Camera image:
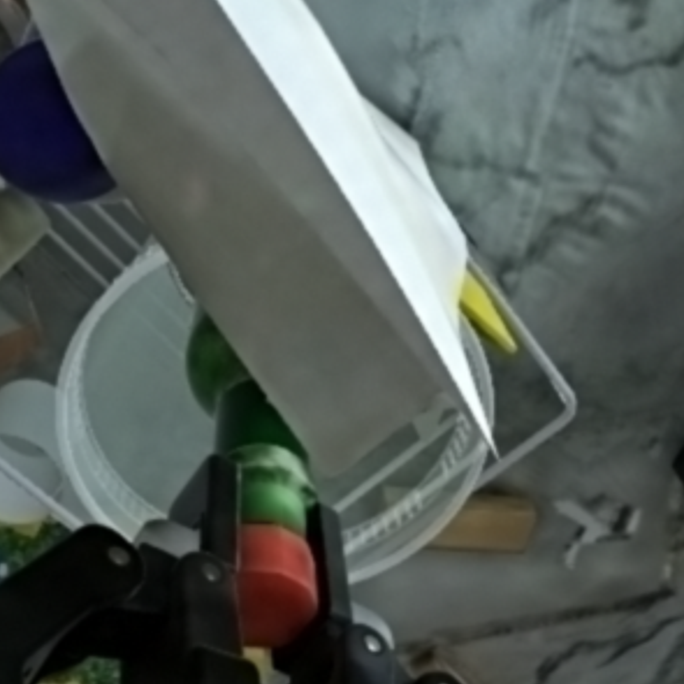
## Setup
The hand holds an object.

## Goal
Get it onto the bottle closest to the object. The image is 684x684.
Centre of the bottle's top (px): (259, 556)
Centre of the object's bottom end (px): (258, 563)
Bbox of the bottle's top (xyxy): [214, 521, 305, 590]
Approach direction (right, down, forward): [-0.06, -0.61, 0.79]
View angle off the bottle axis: 42 degrees
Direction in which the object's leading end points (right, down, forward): [-0.07, -0.61, 0.79]
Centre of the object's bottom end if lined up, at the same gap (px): (259, 569)
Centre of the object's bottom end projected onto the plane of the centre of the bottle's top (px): (258, 551)

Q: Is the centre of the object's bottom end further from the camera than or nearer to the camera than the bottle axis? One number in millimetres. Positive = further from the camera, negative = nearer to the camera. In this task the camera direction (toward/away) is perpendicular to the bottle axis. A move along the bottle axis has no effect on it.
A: -1.6
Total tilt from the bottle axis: 1 degree
